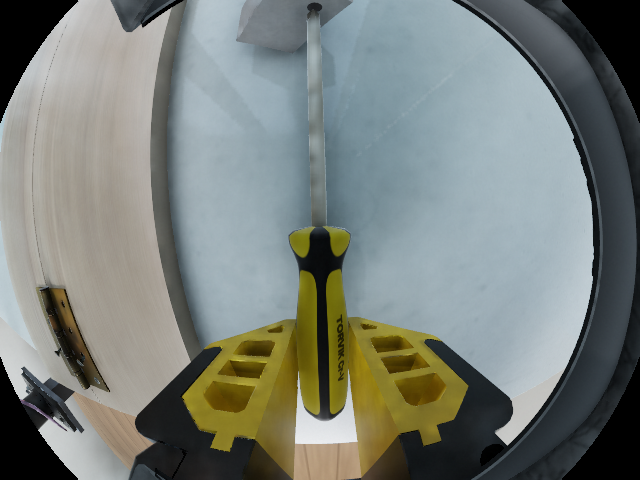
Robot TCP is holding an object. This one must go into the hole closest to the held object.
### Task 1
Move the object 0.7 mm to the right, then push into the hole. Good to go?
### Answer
Yes. It's already straight, so go ahead.

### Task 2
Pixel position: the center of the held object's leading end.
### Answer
(313, 10)

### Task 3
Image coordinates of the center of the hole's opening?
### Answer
(314, 7)

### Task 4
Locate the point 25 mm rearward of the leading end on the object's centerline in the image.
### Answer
(314, 52)

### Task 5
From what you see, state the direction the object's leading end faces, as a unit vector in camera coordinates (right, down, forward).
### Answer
[-0.03, -0.99, -0.16]

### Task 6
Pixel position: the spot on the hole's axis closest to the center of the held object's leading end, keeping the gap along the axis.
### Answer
(314, 10)

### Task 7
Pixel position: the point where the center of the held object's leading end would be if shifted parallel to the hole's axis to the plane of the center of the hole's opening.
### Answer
(313, 7)

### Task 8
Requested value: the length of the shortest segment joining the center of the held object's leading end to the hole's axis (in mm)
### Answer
0.7 mm

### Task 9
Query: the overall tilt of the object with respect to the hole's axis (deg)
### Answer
0°
